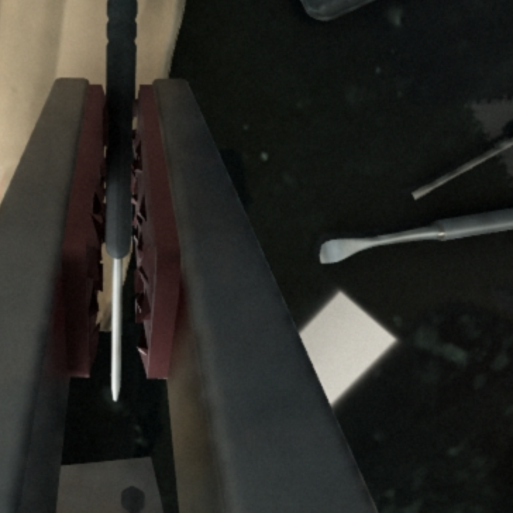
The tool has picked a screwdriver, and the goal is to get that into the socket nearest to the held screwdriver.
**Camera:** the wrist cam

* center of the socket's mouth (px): [133, 499]
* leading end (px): [115, 399]
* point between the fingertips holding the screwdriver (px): [119, 130]
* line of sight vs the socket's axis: 30 deg
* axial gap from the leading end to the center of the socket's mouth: 24.8 mm
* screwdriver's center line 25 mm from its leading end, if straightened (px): [124, 299]
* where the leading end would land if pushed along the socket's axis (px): [108, 477]
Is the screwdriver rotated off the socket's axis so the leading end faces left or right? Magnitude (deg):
4 deg right
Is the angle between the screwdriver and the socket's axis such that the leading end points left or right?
right
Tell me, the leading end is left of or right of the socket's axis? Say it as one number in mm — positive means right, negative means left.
-5.8
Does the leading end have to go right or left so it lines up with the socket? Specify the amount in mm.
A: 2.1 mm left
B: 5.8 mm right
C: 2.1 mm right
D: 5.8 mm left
B
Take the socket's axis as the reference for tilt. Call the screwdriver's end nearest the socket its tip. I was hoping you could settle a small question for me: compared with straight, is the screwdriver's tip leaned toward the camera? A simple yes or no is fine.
Yes
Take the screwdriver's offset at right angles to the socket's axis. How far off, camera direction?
3.5 mm too far from the camera.
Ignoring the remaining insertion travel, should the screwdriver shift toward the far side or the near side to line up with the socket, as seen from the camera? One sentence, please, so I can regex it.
It should shift toward the near side.
